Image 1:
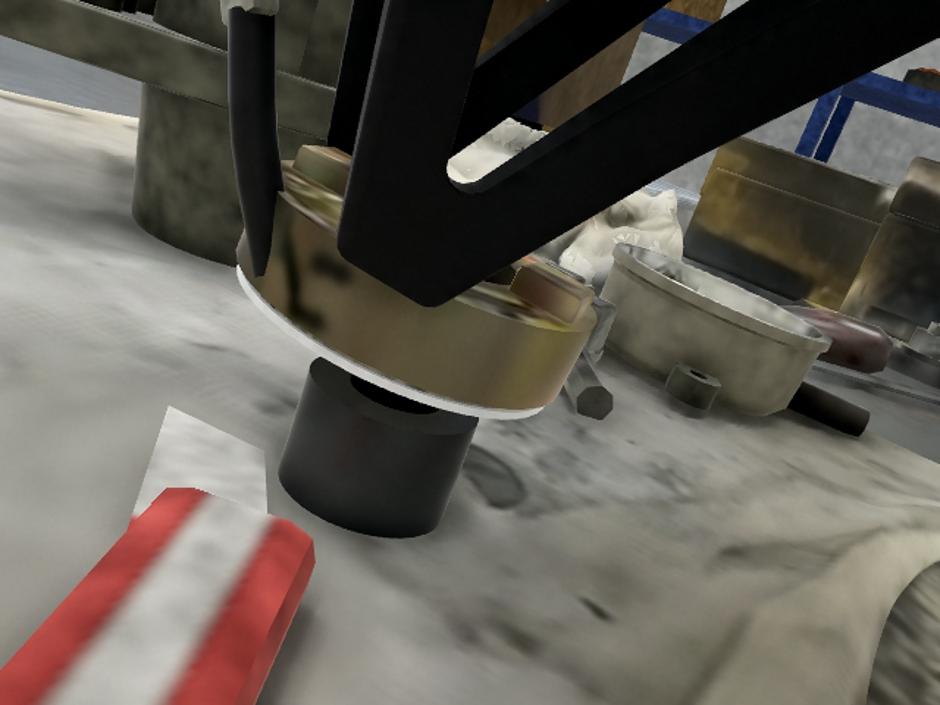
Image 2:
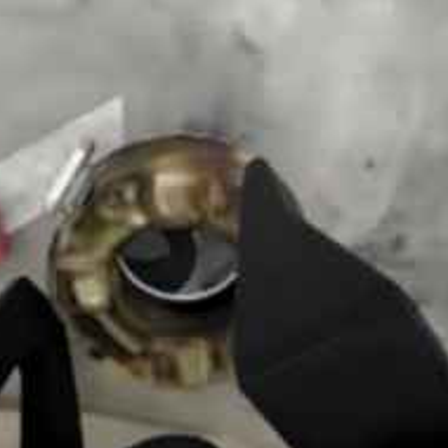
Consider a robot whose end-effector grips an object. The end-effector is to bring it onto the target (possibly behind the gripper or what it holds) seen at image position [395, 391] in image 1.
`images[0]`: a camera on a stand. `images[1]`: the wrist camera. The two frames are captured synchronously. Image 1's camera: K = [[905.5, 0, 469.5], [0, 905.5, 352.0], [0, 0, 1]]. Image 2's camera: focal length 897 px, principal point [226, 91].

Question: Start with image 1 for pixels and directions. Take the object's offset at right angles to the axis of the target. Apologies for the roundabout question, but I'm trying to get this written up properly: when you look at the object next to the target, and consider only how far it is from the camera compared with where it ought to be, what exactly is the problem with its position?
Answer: It's too far from the camera
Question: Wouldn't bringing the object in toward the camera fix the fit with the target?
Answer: Yes
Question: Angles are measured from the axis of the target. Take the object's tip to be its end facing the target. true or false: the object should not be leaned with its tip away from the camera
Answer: true
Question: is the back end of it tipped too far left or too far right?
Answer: right
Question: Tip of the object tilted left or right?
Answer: Left
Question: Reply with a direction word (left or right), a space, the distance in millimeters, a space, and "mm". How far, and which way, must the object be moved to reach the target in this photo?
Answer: right 3 mm
